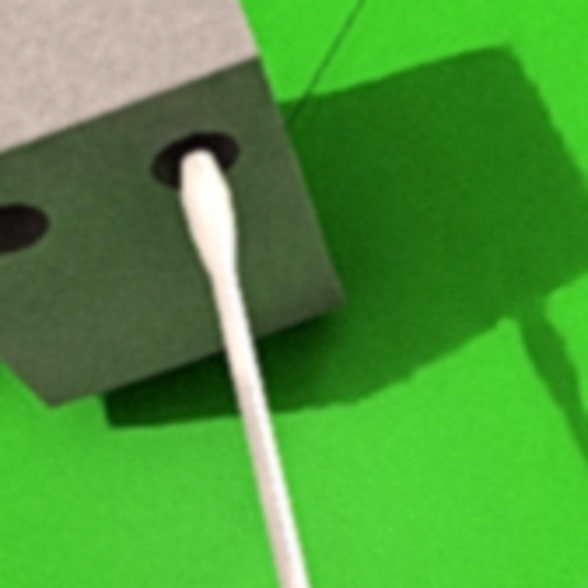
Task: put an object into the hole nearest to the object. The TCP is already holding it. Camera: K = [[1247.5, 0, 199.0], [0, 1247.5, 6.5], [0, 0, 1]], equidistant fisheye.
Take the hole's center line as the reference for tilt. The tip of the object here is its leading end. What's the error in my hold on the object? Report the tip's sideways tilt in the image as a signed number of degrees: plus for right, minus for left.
5°
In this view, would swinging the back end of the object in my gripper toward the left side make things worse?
Yes
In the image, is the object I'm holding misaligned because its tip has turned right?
Yes
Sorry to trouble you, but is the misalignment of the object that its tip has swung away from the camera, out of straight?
Yes
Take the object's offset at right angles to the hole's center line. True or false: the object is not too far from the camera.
True
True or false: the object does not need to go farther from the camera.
False
